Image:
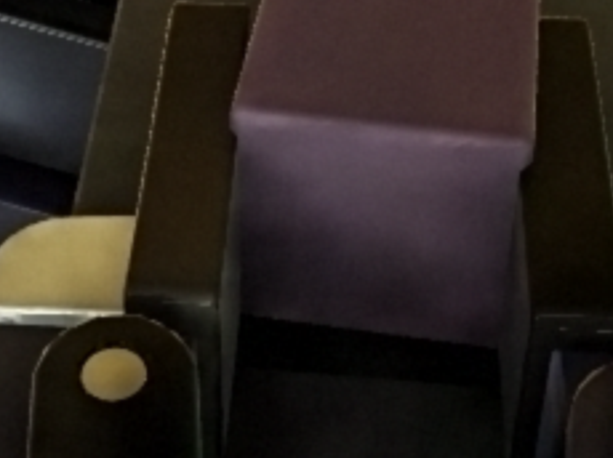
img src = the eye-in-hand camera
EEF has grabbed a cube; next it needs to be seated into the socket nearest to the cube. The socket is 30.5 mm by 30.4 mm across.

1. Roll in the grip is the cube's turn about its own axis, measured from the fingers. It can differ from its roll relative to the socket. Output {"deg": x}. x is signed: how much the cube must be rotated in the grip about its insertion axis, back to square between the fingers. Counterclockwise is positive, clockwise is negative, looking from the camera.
{"deg": 6}
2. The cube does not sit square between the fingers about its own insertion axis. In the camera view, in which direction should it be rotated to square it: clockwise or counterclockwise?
Counterclockwise
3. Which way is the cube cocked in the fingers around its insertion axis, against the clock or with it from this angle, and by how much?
With the clock, 6°
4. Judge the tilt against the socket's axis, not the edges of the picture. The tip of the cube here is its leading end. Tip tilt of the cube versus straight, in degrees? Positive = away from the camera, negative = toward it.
-7°
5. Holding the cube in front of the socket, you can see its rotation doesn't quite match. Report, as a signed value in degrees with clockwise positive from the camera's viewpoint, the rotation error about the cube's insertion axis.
+5 degrees
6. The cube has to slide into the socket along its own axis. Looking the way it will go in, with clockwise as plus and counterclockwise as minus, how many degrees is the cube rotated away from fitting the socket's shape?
+5°
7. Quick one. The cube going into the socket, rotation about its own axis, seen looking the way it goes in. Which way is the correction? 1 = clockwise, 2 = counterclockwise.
2
